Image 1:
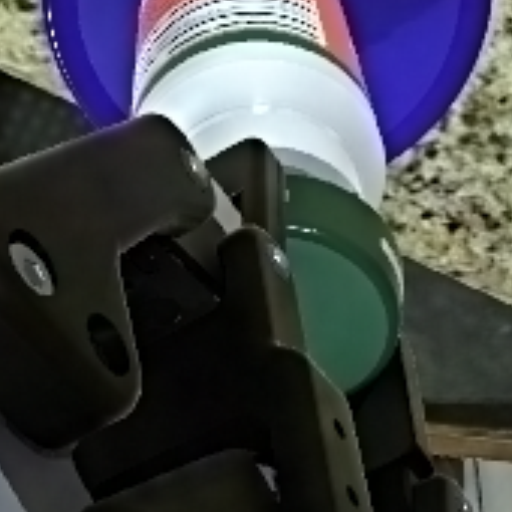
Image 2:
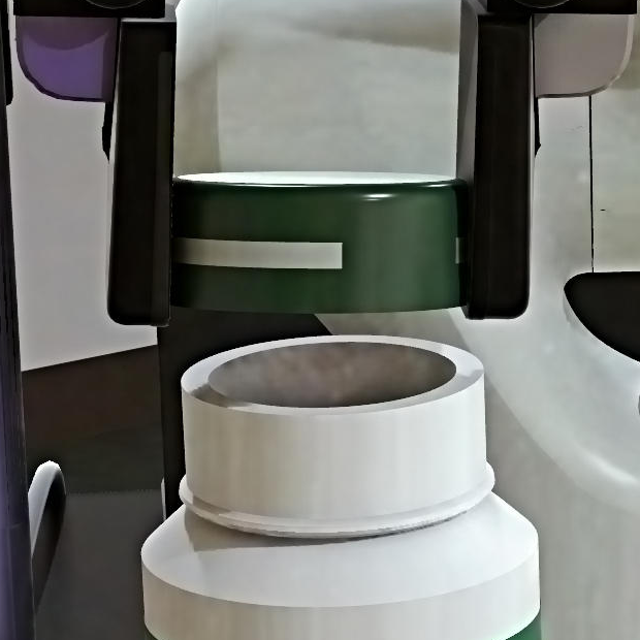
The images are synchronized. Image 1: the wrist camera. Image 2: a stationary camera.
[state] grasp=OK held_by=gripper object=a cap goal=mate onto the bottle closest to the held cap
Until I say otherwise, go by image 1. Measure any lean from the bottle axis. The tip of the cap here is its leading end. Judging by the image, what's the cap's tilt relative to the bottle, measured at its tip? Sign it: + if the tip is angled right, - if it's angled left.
10°
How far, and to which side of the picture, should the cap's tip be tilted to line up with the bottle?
10° to the left
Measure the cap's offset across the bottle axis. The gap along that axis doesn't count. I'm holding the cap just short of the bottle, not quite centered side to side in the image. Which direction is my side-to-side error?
Rightward.
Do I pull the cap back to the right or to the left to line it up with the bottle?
left
